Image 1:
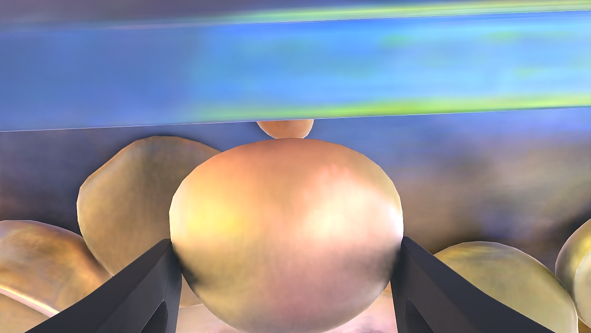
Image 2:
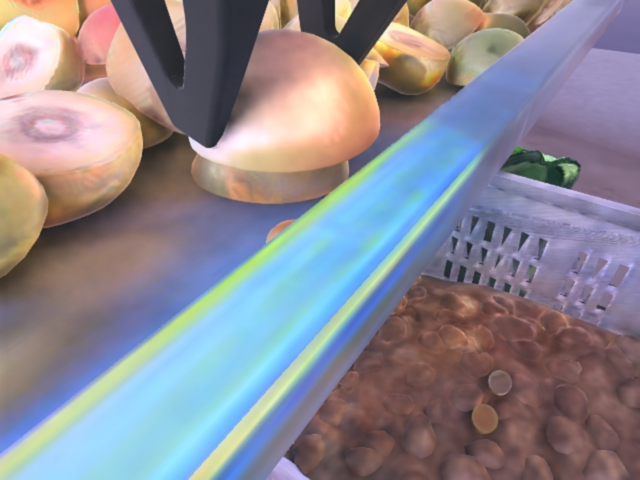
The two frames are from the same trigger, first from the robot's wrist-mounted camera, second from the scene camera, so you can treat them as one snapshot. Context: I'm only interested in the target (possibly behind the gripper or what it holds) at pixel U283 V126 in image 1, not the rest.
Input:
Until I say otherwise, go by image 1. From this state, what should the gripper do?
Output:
It's lined up and straight, so push it straight on.
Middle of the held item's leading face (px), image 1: (287, 224)
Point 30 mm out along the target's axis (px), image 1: (285, 201)
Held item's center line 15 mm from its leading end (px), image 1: (289, 277)
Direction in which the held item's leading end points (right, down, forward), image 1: [-0.03, -0.69, 0.72]
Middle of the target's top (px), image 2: (297, 225)
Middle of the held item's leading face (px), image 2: (285, 127)
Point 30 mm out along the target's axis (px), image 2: (291, 147)
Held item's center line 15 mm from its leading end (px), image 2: (281, 75)
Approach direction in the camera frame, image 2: [0.02, 0.77, 0.64]
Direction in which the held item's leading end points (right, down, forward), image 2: [0.02, 0.78, 0.63]
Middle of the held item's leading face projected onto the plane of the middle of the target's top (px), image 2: (293, 224)
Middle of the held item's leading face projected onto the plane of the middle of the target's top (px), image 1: (284, 130)

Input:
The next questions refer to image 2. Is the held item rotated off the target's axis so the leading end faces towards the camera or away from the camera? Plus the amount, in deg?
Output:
Towards, 1°
